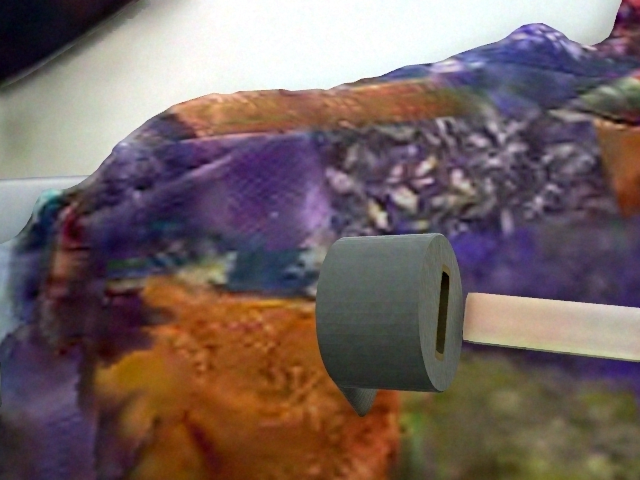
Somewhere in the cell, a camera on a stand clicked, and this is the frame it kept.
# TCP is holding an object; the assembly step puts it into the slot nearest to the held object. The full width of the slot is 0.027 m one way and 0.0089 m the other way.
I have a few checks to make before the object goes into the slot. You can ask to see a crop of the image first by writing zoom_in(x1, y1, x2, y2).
zoom_in(330, 170, 640, 480)
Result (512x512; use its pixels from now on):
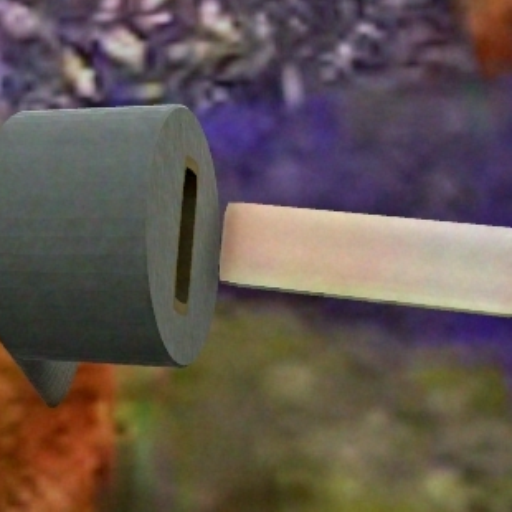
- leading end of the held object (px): x=220, y=241
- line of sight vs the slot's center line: 74 deg
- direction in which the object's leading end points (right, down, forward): [-0.95, -0.07, 0.30]
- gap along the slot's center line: 1.0 mm
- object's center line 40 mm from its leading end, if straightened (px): x=424, y=243
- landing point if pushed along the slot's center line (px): x=215, y=241
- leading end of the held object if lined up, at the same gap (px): x=191, y=234
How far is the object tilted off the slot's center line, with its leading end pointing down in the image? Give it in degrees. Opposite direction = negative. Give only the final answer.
-6
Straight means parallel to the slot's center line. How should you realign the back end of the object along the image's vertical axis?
Tilt it up
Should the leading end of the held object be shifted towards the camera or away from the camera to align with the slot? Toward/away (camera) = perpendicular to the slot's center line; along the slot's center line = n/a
towards
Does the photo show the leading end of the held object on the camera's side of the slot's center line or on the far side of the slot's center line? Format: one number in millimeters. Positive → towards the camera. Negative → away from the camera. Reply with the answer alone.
-20.9
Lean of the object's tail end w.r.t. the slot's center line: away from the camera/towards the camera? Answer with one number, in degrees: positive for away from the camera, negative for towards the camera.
9
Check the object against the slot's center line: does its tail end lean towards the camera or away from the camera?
away
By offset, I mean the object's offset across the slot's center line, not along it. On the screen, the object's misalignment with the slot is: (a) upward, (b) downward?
(b) downward
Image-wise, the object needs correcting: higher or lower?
Higher
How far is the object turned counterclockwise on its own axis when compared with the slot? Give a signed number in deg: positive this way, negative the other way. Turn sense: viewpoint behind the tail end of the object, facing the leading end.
-20
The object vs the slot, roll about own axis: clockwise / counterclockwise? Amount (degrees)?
clockwise, 20 deg
